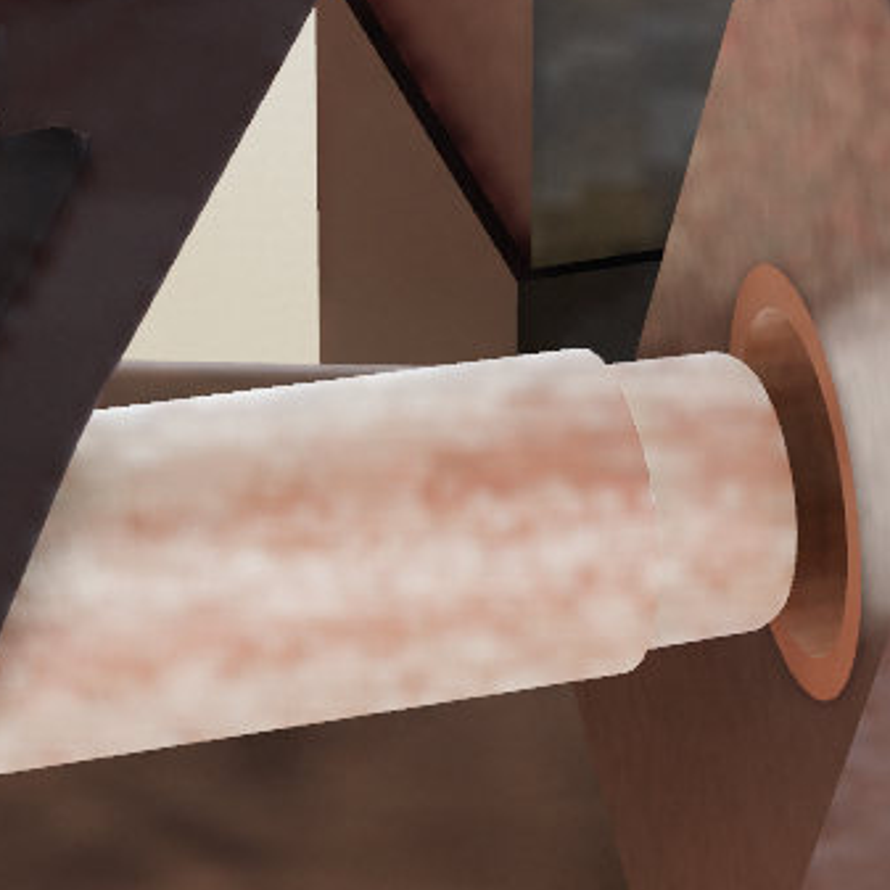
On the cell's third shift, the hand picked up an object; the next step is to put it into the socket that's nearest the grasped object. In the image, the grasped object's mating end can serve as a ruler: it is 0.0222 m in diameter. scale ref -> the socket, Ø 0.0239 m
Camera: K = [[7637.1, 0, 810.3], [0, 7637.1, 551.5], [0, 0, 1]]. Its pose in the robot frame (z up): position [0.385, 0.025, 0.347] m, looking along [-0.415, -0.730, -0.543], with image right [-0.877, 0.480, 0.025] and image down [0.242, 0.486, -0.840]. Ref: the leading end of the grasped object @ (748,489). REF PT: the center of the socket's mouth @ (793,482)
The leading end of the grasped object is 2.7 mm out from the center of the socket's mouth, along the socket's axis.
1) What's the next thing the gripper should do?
Tilt the object's tail end 4° to the far side, pivoting on its leading end. Shift the object 2 mm to the near side. Then guide it straight in.
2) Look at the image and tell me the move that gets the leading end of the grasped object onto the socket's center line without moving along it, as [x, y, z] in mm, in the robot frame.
[0.3, 1.4, 1.0]
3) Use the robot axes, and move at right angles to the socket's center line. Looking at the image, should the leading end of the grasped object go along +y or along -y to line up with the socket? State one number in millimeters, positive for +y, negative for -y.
1
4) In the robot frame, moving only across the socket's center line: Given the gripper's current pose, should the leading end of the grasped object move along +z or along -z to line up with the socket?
+z
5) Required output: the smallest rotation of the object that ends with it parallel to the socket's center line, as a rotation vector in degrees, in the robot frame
[1, 3, -4]
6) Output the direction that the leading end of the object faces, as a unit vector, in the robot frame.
[-0.99, 0.13, -0.05]
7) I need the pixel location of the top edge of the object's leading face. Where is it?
(728,350)
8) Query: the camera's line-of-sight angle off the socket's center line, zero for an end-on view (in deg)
75°
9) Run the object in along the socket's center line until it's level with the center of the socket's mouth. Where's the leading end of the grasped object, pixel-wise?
(786,483)
